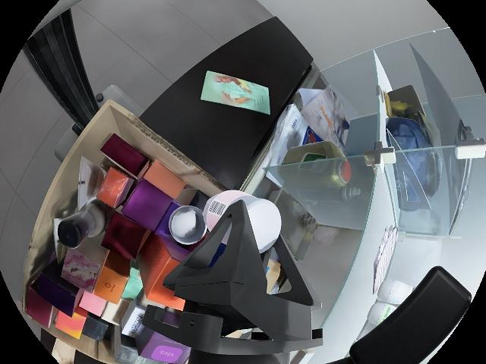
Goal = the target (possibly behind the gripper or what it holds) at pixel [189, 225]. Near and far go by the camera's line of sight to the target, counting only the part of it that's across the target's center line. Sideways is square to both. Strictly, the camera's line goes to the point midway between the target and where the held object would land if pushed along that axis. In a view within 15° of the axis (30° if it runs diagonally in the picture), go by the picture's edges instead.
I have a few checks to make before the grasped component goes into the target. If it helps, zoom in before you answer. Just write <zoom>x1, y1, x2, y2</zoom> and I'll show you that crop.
<zoom>160, 140, 320, 300</zoom>
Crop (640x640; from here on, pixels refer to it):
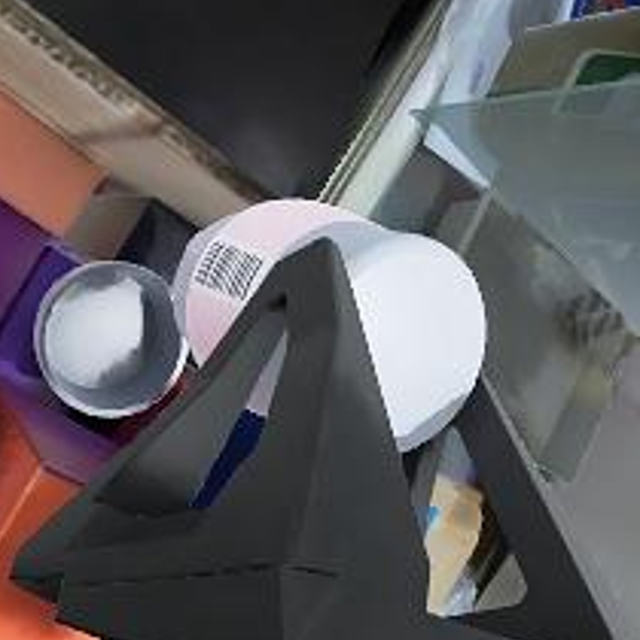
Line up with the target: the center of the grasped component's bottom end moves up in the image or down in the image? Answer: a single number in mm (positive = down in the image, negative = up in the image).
+31.8
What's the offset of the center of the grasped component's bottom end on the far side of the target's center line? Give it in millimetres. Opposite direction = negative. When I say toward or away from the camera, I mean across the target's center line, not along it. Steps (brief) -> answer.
Leading end at (248,290), target at (115,341)
Gap along the axis ≈ 49.2 mm
Pushed straight in, it lands at (186,272)
Its miss has a component of 33.8 px farther from the camera
Scale that way ≈ 2.79 px/mm
Offset = 33.8 / 2.79 = 12.1 mm
Final answer: +12.1
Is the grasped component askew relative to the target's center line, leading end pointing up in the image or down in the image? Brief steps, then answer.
Leading end at (248,290)
50 mm back along its center line: (343,328)
If it were straight, that would be at (347,318)
The difference has a component of 9.9 px down in the image
At about 4.48 px/mm, that's 9.9 / 4.48 = 2.2 mm
Its tail end leans asin(2.2 / 50) = 3° that way, so its leading end points up in the image
Final answer: up
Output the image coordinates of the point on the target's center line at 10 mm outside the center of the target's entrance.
(123,347)
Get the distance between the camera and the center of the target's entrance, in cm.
24.3 cm
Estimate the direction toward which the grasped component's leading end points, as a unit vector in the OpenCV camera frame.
[-0.52, -0.02, 0.85]
